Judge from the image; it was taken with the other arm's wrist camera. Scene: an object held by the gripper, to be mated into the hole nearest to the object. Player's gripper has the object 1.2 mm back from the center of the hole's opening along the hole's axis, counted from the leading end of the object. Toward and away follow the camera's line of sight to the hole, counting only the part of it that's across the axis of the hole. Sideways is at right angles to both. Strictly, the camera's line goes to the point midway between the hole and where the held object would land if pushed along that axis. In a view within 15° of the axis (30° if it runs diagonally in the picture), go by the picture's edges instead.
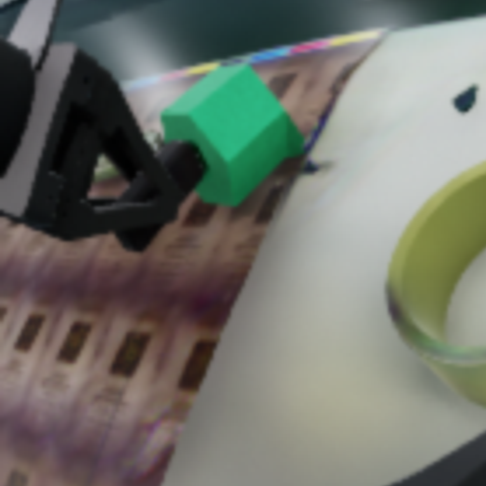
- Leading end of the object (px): [189, 155]
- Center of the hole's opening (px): [196, 160]
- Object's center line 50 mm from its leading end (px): [129, 226]
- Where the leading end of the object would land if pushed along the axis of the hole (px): [191, 153]
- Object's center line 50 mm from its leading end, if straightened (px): [123, 218]
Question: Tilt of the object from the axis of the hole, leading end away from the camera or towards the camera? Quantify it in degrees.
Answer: 0°
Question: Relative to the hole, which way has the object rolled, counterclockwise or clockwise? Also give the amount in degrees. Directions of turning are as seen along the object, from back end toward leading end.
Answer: Hard to tell from this view: probably between 12° clockwise and 25° counterclockwise. I'd look again from closer, or from another side.
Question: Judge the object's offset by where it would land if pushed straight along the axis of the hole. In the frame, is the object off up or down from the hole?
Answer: up
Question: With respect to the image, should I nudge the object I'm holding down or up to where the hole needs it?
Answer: down
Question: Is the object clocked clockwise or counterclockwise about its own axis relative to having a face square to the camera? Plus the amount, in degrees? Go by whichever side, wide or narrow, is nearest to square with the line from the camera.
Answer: Hard to tell from this view: somewhere between 45° clockwise and 9° clockwise. I'd look again from closer, or from another side.
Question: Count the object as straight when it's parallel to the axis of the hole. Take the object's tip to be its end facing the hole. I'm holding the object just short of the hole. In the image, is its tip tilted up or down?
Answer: Up
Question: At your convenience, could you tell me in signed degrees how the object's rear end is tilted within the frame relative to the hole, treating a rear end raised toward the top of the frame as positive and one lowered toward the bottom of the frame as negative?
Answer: -5°
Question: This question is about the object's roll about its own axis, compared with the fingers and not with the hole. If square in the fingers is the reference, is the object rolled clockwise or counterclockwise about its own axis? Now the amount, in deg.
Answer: Unclear from this view: somewhere between 25° clockwise and 11° counterclockwise. A closer look or another angle would help.
